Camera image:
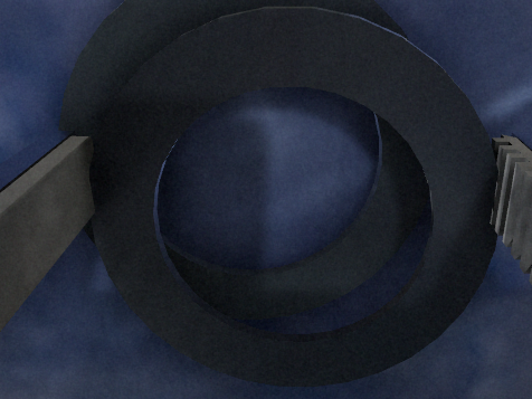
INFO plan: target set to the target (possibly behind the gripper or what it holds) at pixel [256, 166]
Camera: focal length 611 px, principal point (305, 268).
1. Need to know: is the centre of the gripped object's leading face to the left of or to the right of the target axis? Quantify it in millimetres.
4.2 mm right
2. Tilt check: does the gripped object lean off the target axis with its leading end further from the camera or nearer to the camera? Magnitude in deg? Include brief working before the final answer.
Leading end at (293, 222)
10 mm back along its center line: (289, 250)
If it were straight, that would be at (300, 252)
The difference has a component of 3.2 px nearer to the camera
At about 5.85 px/mm, that's 3.2 / 5.85 = 0.5 mm
Its tail end leans asin(0.5 / 10) = 3° that way, so its leading end points further from the camera
=> 3° further
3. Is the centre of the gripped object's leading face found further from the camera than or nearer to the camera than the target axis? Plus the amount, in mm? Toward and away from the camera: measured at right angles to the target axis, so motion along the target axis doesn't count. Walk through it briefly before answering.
Leading end at (293, 222), target at (256, 166)
Gap along the axis ≈ 11.4 mm
Pushed straight on, it lands at (286, 193)
Its miss has a component of 32.3 px further from the camera
Scale that way ≈ 5.31 px/mm
Offset = 32.3 / 5.31 = 6.1 mm
=> 6.1 mm further
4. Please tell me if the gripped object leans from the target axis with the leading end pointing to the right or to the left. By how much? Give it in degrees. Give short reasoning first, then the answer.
Leading end at (293, 222)
10 mm back along its center line: (289, 250)
If it were straight, that would be at (300, 252)
The difference has a component of 10.5 px to the left
At about 6.75 px/mm, that's 10.5 / 6.75 = 1.6 mm
Its tail end leans asin(1.6 / 10) = 9° that way, so its leading end points to the right
=> 9° right
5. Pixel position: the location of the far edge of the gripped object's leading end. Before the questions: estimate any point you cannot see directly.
(320, 378)
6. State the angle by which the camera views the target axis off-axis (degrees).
22
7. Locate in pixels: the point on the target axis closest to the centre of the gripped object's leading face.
(260, 193)
